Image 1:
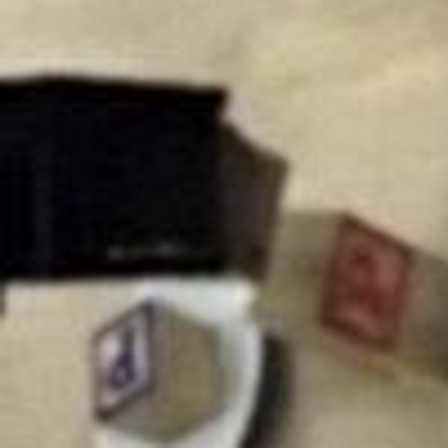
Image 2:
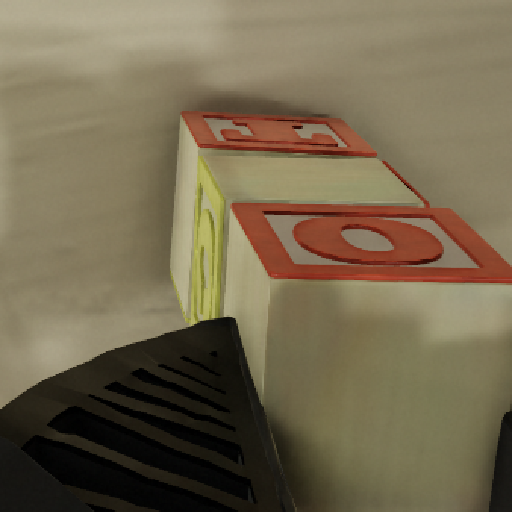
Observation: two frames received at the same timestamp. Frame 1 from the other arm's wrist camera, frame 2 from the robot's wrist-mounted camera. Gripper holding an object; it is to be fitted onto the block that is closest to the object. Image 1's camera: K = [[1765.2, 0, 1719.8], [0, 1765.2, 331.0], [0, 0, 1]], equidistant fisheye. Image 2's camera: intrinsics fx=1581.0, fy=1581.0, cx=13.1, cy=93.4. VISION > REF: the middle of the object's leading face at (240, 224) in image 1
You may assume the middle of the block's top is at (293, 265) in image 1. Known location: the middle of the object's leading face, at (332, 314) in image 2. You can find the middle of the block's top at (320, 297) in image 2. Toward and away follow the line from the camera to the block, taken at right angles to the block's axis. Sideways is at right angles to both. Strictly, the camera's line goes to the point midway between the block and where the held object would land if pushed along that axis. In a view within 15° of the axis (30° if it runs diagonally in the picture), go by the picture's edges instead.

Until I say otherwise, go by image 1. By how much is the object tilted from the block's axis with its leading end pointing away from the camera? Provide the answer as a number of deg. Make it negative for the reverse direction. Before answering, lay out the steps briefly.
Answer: Leading end at (240, 224)
10 mm back along its center line: (213, 211)
If it were straight, that would be at (213, 209)
The difference has a component of 0.8 px towards the camera
At about 2.36 px/mm, that's 0.8 / 2.36 = 0.3 mm
Its rear end leans asin(0.3 / 10) = 2° that way, so its leading end points away from the camera
Answer: 2
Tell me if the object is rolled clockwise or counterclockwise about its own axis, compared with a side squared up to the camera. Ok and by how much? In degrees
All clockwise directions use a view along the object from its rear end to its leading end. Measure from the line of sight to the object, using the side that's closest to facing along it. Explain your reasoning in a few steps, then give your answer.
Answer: Across its leading end, its midline runs from (227, 286) to (255, 163)
Square to the camera, that would run from (217, 283) to (264, 165)
So it's rolled about 15° counterclockwise
Answer: 15° counterclockwise
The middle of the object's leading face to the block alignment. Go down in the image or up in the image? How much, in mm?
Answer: 3.0 mm down
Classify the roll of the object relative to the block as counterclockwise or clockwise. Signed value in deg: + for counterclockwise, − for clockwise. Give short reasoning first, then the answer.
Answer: Across its leading end, its midline runs from (227, 286) to (255, 163)
Matched to the block, that would run from (227, 286) to (254, 163)
So it's rolled about 0°
Answer: 0
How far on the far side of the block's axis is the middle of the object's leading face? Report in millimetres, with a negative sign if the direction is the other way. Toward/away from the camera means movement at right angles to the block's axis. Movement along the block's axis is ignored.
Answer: 3.2
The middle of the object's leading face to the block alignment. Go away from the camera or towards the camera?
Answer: Towards
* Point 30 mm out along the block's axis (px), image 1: (212, 224)
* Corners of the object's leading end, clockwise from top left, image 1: (218, 164), (292, 163), (264, 287), (191, 284)
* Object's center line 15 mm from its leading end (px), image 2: (358, 356)
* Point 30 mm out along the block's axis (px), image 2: (365, 370)
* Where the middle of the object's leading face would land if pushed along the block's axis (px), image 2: (306, 272)
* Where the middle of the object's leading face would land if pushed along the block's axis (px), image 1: (290, 250)
